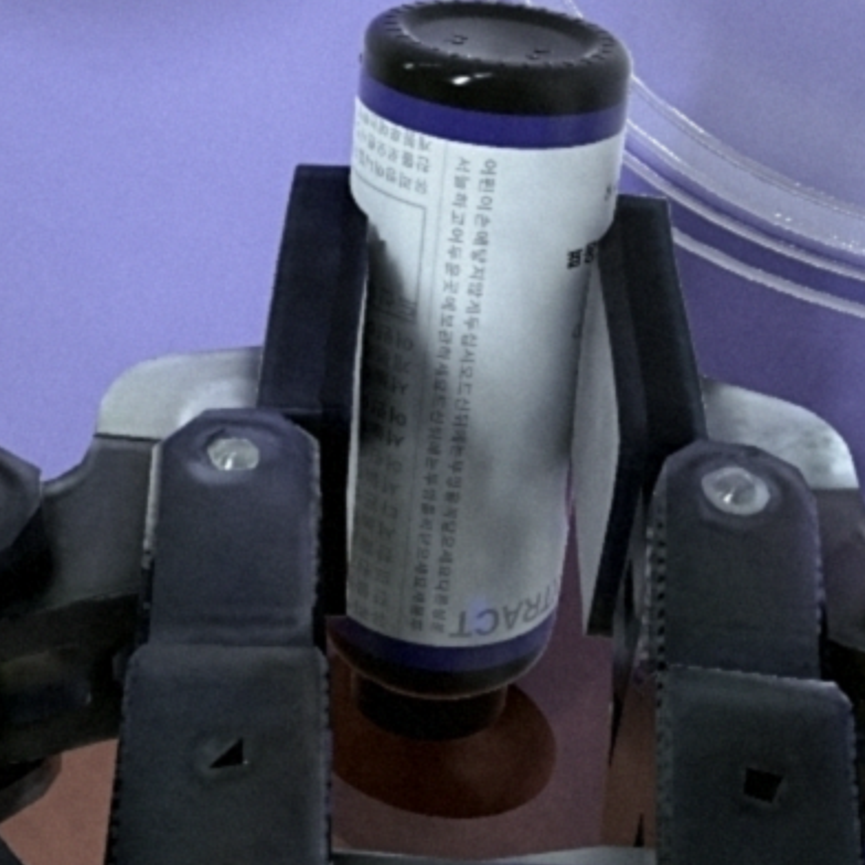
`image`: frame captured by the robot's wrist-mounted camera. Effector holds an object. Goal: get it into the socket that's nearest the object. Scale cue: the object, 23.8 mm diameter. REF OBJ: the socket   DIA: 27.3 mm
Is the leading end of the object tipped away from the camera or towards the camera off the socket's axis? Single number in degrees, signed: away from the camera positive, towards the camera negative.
1
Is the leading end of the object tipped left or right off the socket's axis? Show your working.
Leading end at [428, 691]
50 mm back along its center line: [477, 245]
If it were straight, that would be at [554, 258]
The difference has a component of 77.9 px left
At about 10.96 px/mm, that's 77.9 / 10.96 = 7.1 mm
Its back end leans asin(7.1 / 50) = 8° that way, so its leading end points right
=> right
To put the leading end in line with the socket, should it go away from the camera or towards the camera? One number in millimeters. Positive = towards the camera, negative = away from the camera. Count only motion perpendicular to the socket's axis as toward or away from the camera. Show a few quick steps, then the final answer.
Leading end at [428, 691], socket at [428, 725]
Gap along the axis ≈ 2.4 mm
Pushed straight in, it lands at [423, 709]
Its miss has a component of 13.9 px away from the camera
Scale that way ≈ 5.92 px/mm
Offset = 13.9 / 5.92 = 2.3 mm
=> 2.3
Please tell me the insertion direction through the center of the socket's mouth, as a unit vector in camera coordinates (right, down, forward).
[-0.25, 0.87, 0.42]
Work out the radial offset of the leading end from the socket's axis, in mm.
2.6
